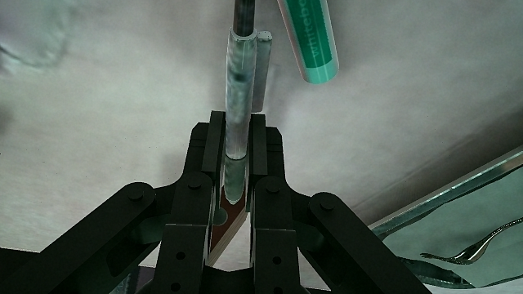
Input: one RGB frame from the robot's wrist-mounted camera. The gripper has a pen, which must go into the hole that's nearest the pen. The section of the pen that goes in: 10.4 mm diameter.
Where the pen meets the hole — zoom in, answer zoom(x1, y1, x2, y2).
zoom(180, 150, 280, 250)
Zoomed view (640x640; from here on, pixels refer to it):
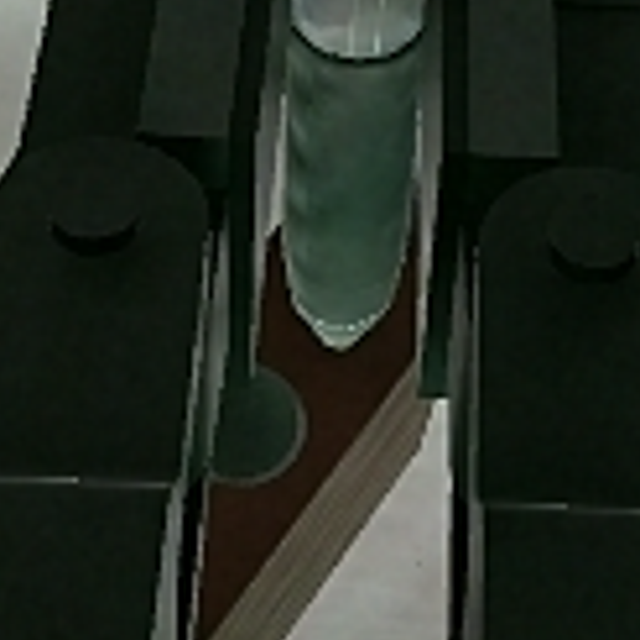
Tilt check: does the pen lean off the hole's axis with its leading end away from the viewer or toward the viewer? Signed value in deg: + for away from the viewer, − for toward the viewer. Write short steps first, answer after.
If it were straight, the pen would be seen about 28° from end-on
It's seen about 26° from end-on
Its tail end leans 28 - 26 = 2° toward the viewer, so its leading end points away from the viewer
Answer: 2
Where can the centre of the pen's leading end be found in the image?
[339, 334]
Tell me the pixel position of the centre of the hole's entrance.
[239, 423]
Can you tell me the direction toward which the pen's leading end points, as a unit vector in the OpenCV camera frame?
[-0.08, 0.56, 0.83]
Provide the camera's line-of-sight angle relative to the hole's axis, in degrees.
25
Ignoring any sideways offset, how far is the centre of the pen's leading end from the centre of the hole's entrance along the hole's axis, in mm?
19.1 mm
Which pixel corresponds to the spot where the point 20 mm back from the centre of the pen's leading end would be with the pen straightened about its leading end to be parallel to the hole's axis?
[366, 223]
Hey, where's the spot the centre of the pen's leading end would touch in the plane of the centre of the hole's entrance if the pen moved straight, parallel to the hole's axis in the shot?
[316, 426]
